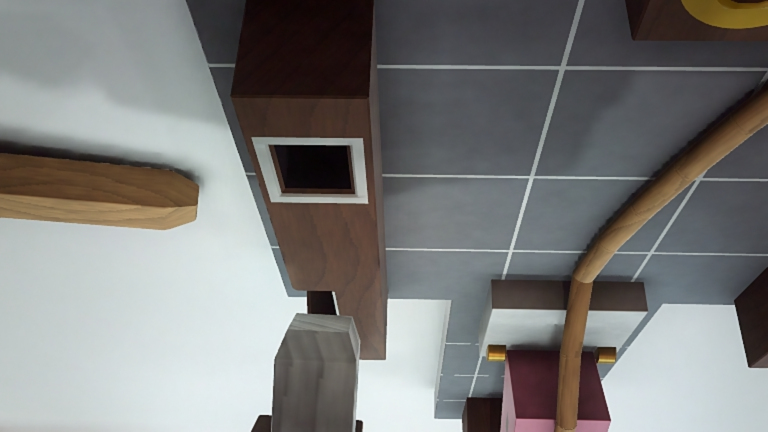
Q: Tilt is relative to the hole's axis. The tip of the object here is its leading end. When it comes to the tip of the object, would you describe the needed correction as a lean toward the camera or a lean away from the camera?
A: Away

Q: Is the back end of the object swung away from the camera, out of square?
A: Yes

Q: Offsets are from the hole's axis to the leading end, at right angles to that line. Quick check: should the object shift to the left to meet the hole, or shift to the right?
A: It should shift to the left.

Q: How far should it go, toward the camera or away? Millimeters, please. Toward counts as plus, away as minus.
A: -5 mm

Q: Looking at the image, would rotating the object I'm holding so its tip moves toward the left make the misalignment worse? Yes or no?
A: Yes

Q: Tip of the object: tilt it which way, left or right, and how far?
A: 1.7° to the right

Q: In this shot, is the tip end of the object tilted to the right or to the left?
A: It's tilted to the left.
